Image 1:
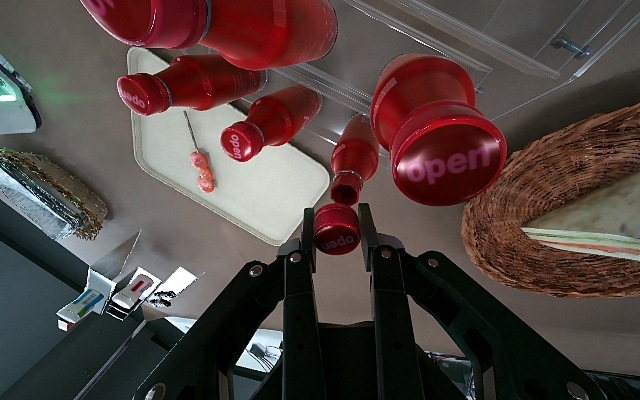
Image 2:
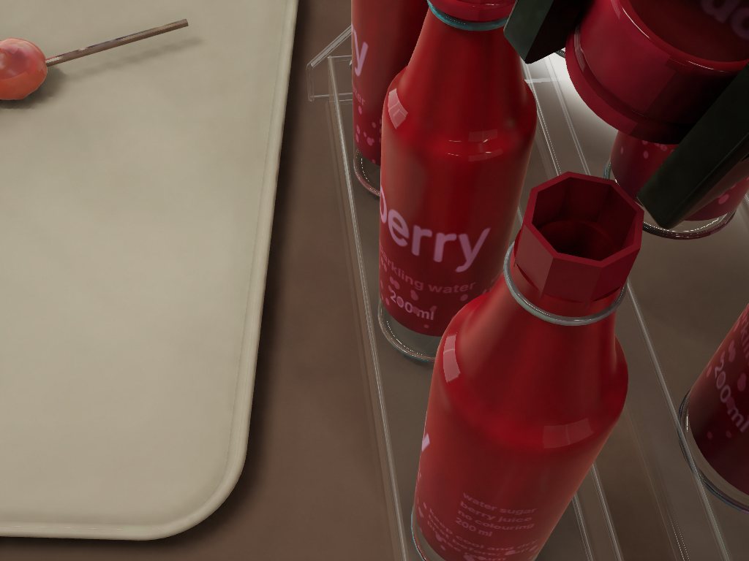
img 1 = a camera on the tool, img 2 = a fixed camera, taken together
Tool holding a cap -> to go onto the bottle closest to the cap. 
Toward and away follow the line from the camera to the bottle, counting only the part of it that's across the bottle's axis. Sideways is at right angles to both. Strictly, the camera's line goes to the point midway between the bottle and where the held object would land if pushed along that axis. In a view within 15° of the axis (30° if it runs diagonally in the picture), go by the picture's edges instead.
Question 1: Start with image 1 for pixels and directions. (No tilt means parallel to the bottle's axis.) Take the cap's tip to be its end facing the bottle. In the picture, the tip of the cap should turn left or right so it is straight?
right

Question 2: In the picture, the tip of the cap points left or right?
left

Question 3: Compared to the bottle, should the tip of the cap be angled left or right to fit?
Right.

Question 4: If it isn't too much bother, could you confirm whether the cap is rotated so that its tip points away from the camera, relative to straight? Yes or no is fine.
Yes

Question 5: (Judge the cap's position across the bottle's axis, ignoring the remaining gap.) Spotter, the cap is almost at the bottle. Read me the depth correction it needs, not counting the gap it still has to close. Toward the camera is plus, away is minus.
-4.0 mm
